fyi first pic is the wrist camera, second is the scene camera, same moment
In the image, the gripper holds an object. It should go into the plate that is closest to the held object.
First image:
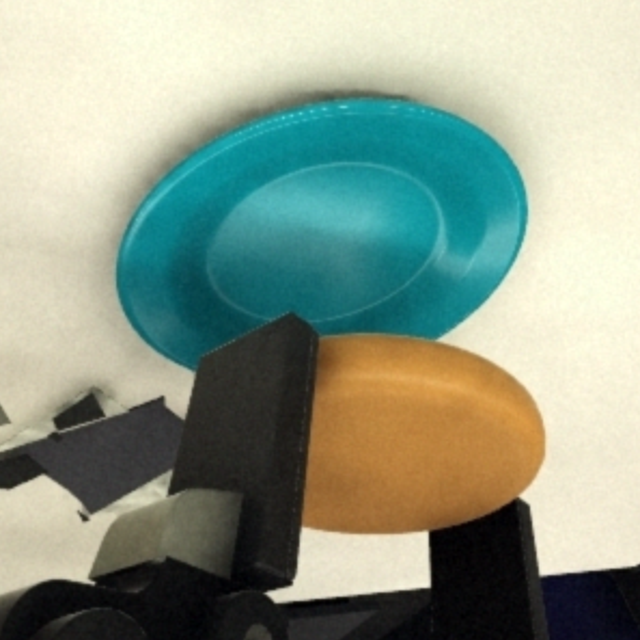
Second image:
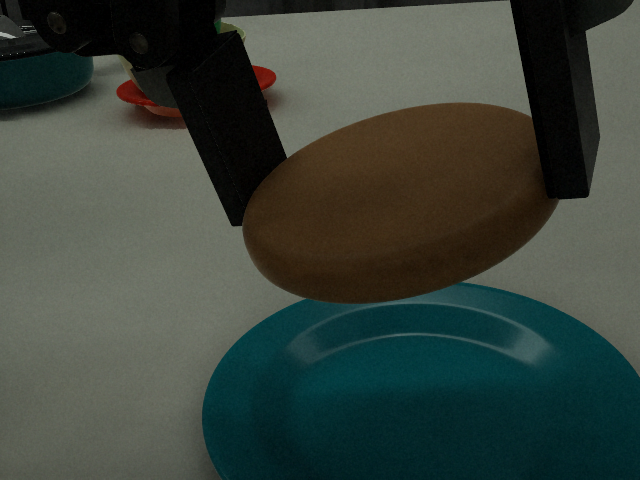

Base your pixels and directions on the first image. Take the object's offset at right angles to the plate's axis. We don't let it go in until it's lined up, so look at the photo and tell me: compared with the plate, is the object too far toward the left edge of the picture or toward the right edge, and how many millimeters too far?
Toward the left edge, 0.6 mm
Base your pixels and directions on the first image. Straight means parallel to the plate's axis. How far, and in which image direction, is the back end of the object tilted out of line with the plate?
14° to the left
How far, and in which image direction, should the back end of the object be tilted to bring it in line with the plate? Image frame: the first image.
14° to the right
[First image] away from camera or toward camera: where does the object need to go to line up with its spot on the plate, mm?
away from camera, 4.2 mm
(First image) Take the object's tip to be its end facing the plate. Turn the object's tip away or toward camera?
toward
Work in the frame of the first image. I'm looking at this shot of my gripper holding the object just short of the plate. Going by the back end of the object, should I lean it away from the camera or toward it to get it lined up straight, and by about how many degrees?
Away from the camera, 4°
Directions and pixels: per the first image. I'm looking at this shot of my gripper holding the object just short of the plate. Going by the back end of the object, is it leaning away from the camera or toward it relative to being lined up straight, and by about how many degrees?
Toward the camera, 4°
